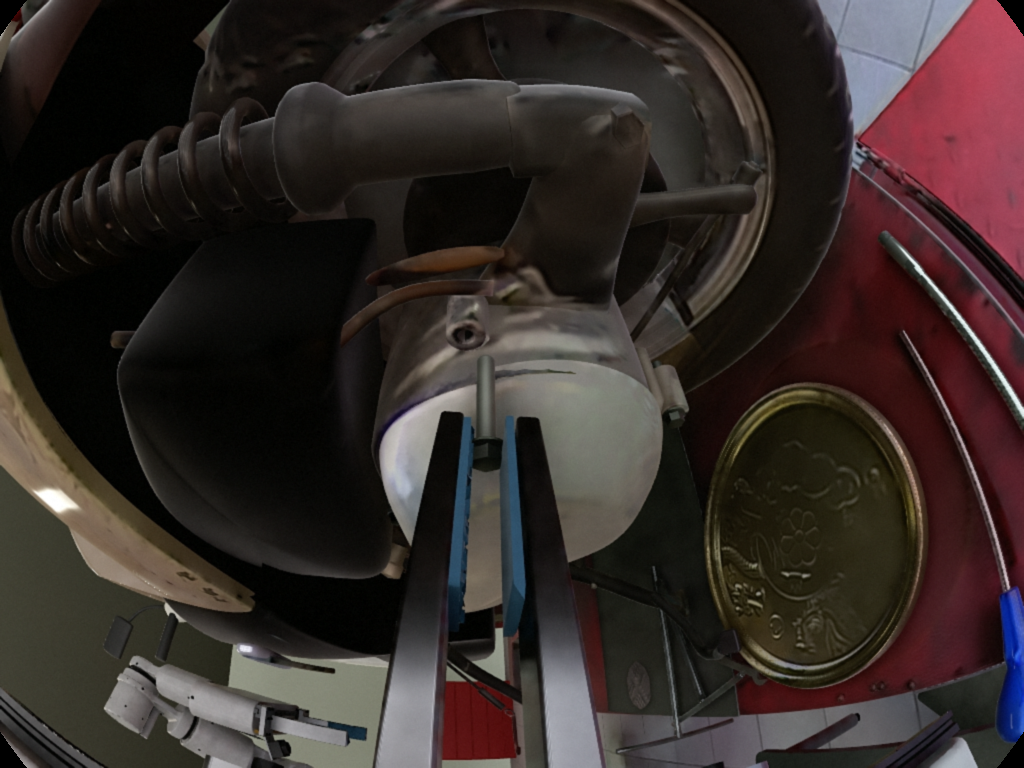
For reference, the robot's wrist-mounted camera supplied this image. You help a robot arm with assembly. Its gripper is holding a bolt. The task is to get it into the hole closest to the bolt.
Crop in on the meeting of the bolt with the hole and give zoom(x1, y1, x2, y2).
zoom(370, 260, 550, 440)
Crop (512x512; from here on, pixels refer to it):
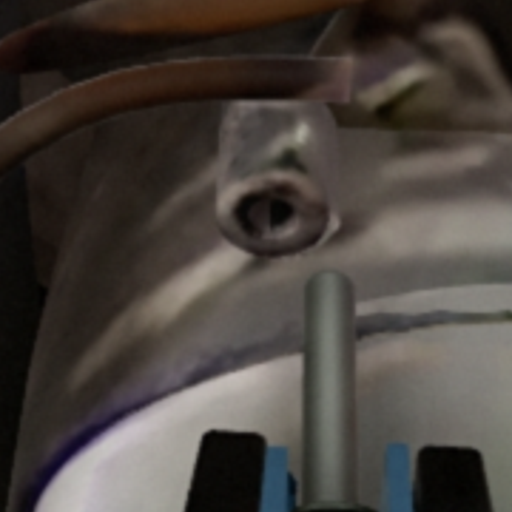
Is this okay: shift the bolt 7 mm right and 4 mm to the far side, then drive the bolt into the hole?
No. That move goes the wrong way. Shift the bolt 7 mm left and 4 mm to the far side. Then guide it straight in.
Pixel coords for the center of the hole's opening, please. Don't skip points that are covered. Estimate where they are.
[272, 219]
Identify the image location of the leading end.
[329, 284]
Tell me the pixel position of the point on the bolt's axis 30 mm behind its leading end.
[330, 499]
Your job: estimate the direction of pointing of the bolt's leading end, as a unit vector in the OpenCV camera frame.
[-0.04, -0.77, 0.64]
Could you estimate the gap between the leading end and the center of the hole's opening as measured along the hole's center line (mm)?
16 mm
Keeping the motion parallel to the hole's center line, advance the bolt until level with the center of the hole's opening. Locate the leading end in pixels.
[328, 195]
